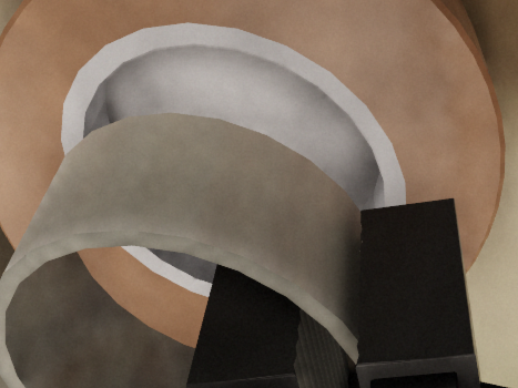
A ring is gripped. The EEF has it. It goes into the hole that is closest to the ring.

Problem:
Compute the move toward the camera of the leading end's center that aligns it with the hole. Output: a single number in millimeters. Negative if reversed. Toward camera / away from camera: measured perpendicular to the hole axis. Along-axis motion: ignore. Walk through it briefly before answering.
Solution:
Leading end at (219, 252), hole at (234, 179)
Gap along the axis ≈ 13.8 mm
Pushed straight in, it lands at (233, 179)
Its miss has a component of 0.8 px away from the camera
Scale that way ≈ 7.83 px/mm
Offset = 0.8 / 7.83 = 0.1 mm
Final answer: +0.1
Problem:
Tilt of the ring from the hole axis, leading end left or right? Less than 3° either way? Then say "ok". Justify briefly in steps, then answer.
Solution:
Leading end at (219, 252)
10 mm back along its center line: (204, 321)
If it were straight, that would be at (206, 318)
The difference has a component of 1.0 px left
At about 11.51 px/mm, that's 1.0 / 11.51 = 0.1 mm
Its rear end leans asin(0.1 / 10) = 1° that way, so its leading end points right
Final answer: ok
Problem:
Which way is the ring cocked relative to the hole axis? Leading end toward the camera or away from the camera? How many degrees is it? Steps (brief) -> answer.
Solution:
Leading end at (219, 252)
10 mm back along its center line: (204, 321)
If it were straight, that would be at (206, 318)
The difference has a component of 3.3 px away from the camera
At about 8.9 px/mm, that's 3.3 / 8.9 = 0.4 mm
Its rear end leans asin(0.4 / 10) = 2° that way, so its leading end points toward the camera
Final answer: Toward, 2°
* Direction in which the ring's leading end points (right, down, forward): [0.11, -0.54, 0.84]
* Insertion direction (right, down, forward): [0.09, -0.51, 0.85]
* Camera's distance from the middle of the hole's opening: 9.9 cm
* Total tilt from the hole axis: 2°
